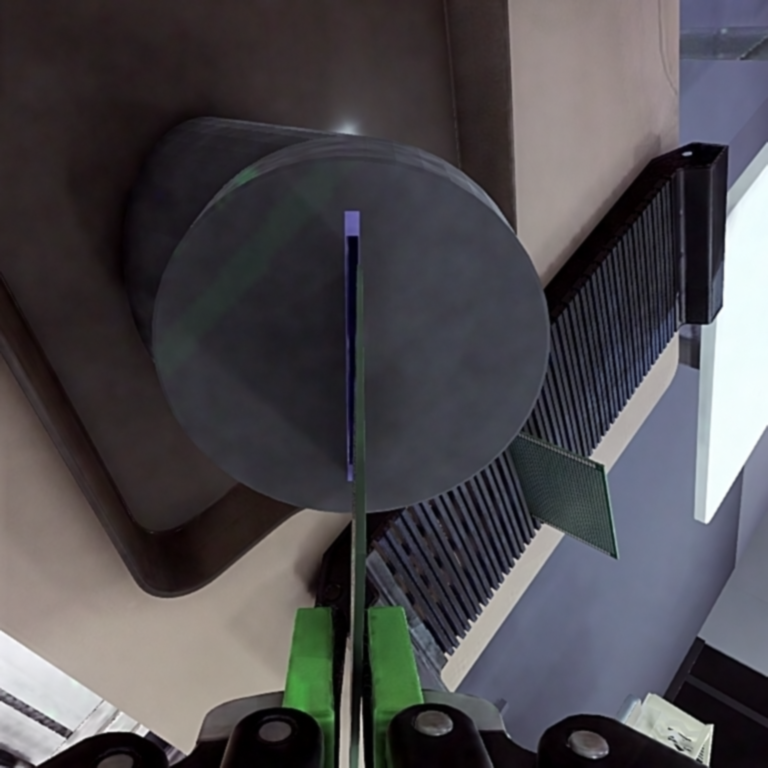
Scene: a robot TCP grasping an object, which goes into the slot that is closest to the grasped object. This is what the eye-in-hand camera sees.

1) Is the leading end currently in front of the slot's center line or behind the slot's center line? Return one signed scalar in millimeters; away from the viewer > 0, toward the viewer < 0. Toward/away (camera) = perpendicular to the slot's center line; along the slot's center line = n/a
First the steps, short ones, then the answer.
Leading end at [356, 381], slot at [352, 360]
Gap along the axis ≈ 1.6 mm
Pushed straight in, it lands at [356, 379]
Its miss has a component of 18.7 px away from the viewer
Scale that way ≈ 2.72 px/mm
Offset = 18.7 / 2.72 = 6.9 mm
Answer: 6.9
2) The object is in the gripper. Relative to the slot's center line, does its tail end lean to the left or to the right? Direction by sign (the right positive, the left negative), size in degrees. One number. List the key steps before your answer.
Leading end at [356, 381]
50 mm back along its center line: [356, 476]
If it were straight, that would be at [355, 474]
The difference has a component of 1.5 px to the right
At about 3.82 px/mm, that's 1.5 / 3.82 = 0.4 mm
Its tail end leans asin(0.4 / 50) = 0° that way
Answer: 0
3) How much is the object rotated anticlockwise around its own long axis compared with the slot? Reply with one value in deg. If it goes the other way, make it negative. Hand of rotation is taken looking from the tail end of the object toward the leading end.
-1
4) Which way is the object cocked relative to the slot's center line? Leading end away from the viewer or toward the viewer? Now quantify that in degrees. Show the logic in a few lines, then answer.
Leading end at [356, 381]
50 mm back along its center line: [356, 476]
If it were straight, that would be at [355, 474]
The difference has a component of 2.0 px away from the viewer
At about 3.09 px/mm, that's 2.0 / 3.09 = 0.6 mm
Its tail end leans asin(0.6 / 50) = 1° that way, so its leading end points toward the viewer
Answer: toward, 1°
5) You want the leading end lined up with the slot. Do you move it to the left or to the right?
left
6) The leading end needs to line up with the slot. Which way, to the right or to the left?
left
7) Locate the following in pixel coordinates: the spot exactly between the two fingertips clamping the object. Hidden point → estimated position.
[351, 657]
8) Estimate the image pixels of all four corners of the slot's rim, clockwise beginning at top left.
[345, 235], [358, 235], [358, 464], [348, 464]
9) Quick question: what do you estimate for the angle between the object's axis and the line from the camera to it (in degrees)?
30°
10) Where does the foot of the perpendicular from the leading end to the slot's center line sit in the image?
[352, 362]
